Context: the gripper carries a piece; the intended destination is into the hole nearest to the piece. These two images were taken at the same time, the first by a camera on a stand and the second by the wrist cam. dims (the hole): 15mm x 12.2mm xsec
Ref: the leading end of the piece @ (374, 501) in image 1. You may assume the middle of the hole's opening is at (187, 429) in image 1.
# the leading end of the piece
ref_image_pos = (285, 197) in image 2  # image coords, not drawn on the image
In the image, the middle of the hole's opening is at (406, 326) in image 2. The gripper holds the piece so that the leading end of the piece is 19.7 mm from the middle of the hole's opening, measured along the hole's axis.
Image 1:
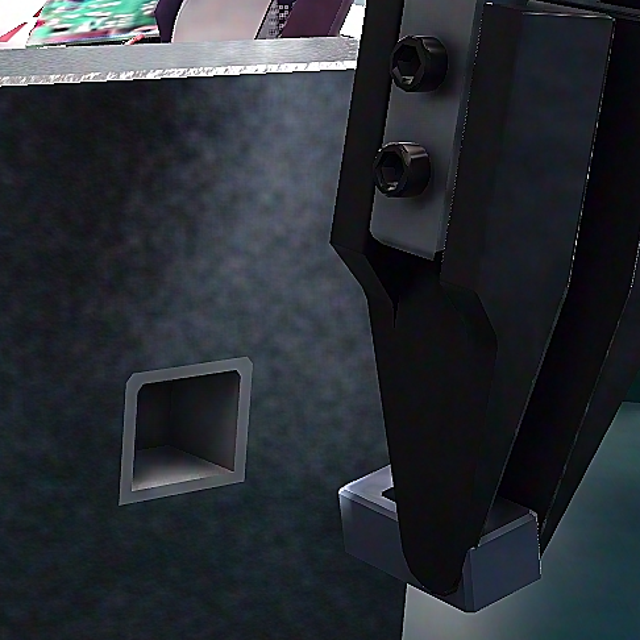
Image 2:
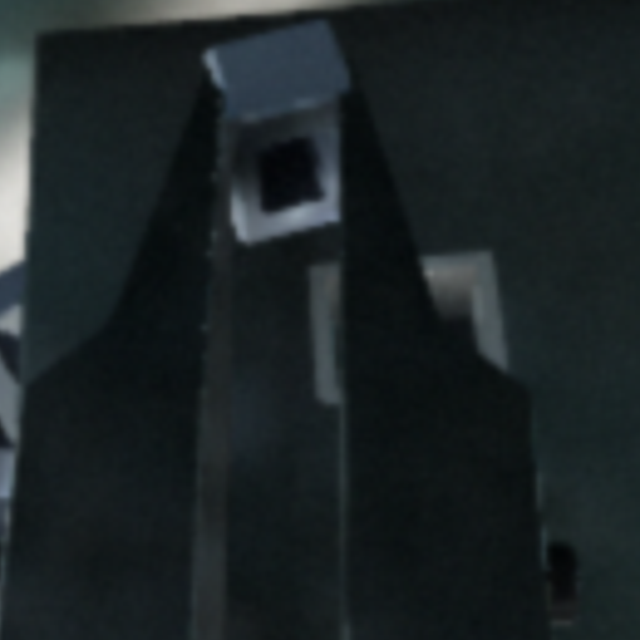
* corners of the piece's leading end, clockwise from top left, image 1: (334, 487), (408, 453), (413, 515), (341, 550)
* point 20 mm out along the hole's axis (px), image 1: (310, 478)
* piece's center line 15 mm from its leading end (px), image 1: (473, 547)
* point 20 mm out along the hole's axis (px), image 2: (403, 229)
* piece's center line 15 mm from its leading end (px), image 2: (281, 102)
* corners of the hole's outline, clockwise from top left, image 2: (326, 276), (476, 265), (491, 379), (334, 390)
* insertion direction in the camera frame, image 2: [0.10, 0.55, 0.83]
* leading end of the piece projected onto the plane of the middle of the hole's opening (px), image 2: (300, 295)
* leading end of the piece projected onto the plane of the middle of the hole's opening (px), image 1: (252, 453)
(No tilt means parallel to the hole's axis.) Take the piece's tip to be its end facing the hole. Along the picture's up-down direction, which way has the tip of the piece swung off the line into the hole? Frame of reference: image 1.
Upward
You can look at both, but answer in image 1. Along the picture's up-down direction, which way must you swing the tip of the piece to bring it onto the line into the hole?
Downward
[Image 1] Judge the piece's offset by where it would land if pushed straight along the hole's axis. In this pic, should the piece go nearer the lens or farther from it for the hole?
Nearer
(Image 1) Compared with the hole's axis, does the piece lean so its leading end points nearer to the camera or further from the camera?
further
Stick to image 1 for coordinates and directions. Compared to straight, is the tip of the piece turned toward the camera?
No
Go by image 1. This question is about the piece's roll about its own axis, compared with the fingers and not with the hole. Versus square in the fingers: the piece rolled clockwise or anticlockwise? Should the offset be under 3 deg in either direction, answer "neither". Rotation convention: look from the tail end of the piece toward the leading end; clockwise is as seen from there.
anticlockwise
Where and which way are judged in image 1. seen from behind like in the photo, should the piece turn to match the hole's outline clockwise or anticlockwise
clockwise
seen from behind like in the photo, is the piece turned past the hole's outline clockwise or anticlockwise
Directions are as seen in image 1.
anticlockwise
